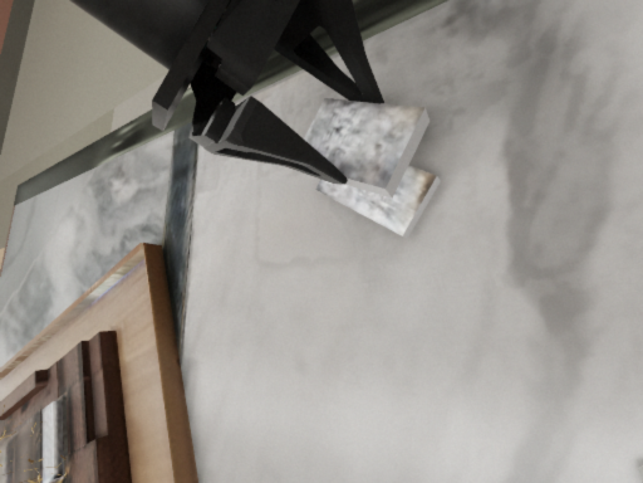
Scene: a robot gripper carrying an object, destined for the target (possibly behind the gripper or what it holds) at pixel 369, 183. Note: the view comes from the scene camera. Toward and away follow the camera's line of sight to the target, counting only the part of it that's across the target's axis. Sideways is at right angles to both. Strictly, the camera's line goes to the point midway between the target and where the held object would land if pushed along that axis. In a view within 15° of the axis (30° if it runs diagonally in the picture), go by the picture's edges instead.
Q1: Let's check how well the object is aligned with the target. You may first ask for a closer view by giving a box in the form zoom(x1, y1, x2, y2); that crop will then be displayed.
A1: zoom(300, 50, 540, 290)
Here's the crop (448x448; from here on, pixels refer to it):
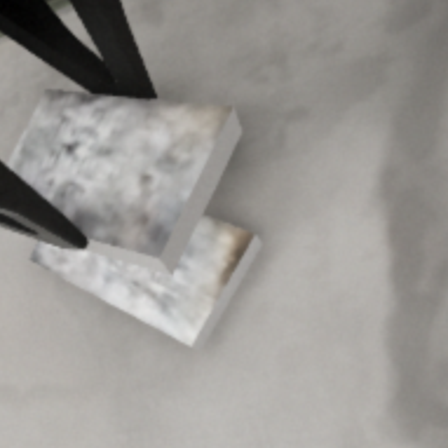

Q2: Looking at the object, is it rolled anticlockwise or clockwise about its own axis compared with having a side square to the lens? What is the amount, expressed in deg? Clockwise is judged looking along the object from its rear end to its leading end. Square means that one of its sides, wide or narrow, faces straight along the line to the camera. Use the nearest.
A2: 32° anticlockwise

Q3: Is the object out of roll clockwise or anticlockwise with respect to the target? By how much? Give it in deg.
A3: 8° anticlockwise

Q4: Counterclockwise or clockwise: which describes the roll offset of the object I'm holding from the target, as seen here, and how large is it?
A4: Counterclockwise, 8°.

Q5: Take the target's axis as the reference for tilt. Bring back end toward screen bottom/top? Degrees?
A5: Toward screen bottom, 7°

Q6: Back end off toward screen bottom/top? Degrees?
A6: Toward screen top, 7°

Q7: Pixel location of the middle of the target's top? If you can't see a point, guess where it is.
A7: (129, 248)

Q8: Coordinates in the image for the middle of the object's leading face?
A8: (110, 183)

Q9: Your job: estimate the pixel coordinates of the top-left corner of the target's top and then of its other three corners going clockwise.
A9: (77, 164), (257, 233), (191, 347), (27, 260)

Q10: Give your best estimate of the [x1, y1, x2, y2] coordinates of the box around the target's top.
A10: [27, 164, 257, 347]

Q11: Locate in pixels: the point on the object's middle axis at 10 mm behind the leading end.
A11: (98, 167)

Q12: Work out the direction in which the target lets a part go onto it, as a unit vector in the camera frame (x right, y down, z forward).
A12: [0.54, 0.17, 0.83]

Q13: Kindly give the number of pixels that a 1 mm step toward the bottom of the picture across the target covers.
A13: 2.8

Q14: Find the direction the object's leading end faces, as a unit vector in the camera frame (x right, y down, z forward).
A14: [0.50, 0.30, 0.81]

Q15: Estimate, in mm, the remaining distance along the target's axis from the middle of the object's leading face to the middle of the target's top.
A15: 23.0 mm

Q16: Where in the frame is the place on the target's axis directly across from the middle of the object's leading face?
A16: (101, 226)

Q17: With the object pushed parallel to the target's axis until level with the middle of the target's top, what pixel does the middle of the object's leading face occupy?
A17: (137, 208)
